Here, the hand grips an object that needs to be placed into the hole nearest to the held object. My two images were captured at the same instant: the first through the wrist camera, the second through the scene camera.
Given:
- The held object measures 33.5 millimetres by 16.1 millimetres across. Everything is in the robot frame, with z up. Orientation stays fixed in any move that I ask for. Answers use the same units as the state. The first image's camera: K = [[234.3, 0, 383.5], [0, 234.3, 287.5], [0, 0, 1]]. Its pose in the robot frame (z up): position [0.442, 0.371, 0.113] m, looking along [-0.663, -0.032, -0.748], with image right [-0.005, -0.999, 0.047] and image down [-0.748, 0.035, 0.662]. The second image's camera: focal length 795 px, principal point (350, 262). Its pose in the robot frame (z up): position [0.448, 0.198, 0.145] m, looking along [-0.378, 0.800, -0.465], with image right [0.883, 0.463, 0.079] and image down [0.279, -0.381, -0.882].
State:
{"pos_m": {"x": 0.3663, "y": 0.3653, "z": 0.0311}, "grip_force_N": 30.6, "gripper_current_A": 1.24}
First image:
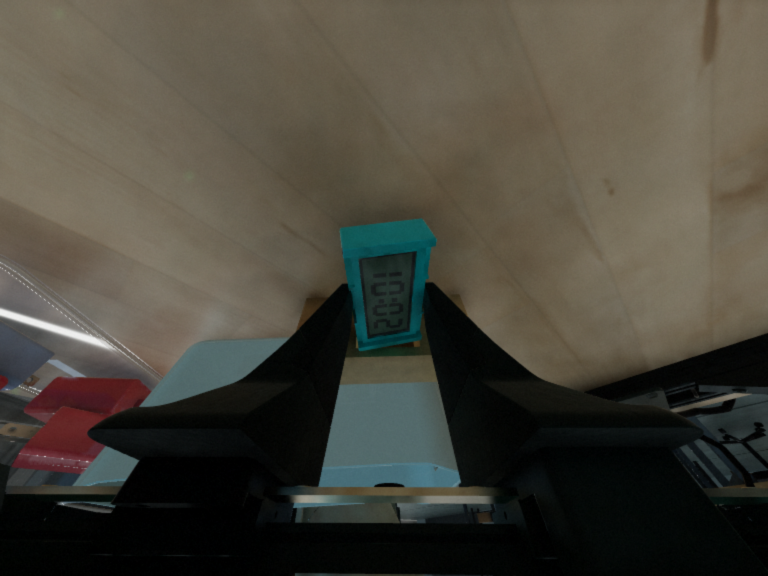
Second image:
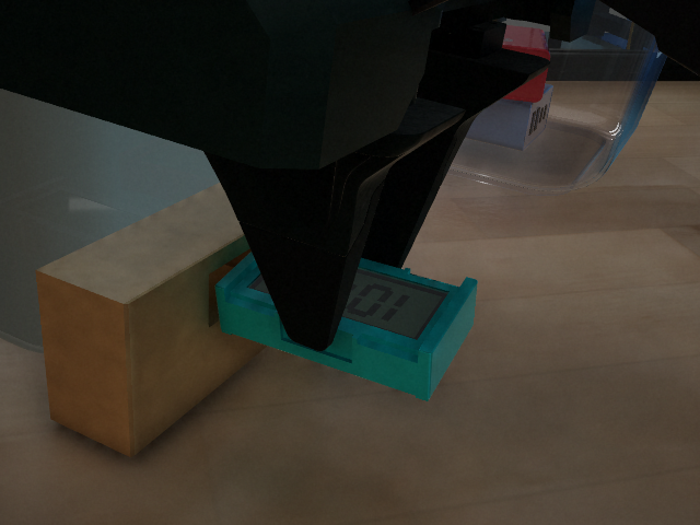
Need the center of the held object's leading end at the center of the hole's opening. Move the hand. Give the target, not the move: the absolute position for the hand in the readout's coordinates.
{"x": 0.3644, "y": 0.3654, "z": 0.0302}
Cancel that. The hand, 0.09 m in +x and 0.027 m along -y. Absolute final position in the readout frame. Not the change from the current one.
{"x": 0.4563, "y": 0.3383, "z": 0.0311}
